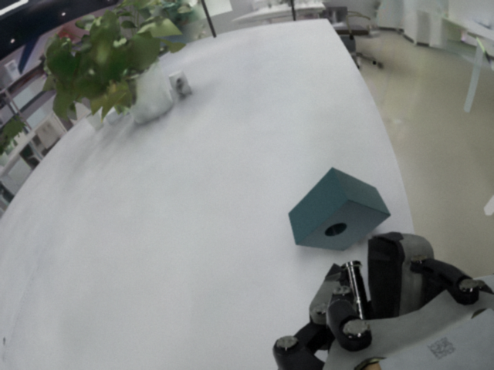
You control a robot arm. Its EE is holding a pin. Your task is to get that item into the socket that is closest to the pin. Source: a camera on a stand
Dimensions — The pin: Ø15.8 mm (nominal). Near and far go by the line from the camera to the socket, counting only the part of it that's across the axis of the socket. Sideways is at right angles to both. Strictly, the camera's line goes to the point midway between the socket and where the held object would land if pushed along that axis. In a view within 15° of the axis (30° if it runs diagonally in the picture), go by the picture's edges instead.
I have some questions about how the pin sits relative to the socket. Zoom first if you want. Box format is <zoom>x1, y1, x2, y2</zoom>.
<zoom>280, 180, 460, 360</zoom>
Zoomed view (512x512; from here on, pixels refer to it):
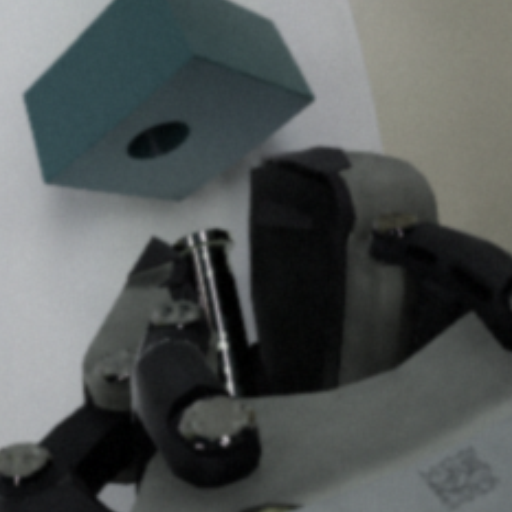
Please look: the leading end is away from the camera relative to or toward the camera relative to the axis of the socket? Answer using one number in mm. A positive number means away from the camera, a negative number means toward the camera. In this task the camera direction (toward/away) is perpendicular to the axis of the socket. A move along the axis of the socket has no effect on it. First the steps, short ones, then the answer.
Leading end at (200, 242), socket at (158, 141)
Gap along the axis ≈ 33.0 mm
Pushed straight in, it lands at (159, 126)
Its miss has a component of 12.9 px toward the camera
Scale that way ≈ 1.74 px/mm
Offset = 12.9 / 1.74 = 7.4 mm
Answer: -7.4
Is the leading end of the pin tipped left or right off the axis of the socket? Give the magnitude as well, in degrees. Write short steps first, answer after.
Leading end at (200, 242)
30 mm back along its center line: (224, 366)
If it were straight, that would be at (236, 363)
The difference has a component of 12.0 px left
At about 4.67 px/mm, that's 12.0 / 4.67 = 2.6 mm
Its back end leans asin(2.6 / 30) = 5° that way, so its leading end points right
Answer: right, 5°
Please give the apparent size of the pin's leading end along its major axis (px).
67 px
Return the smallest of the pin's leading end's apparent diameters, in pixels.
22 px
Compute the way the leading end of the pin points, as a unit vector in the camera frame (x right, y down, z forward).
[0.01, -0.72, 0.69]
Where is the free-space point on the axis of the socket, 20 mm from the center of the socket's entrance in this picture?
(181, 207)
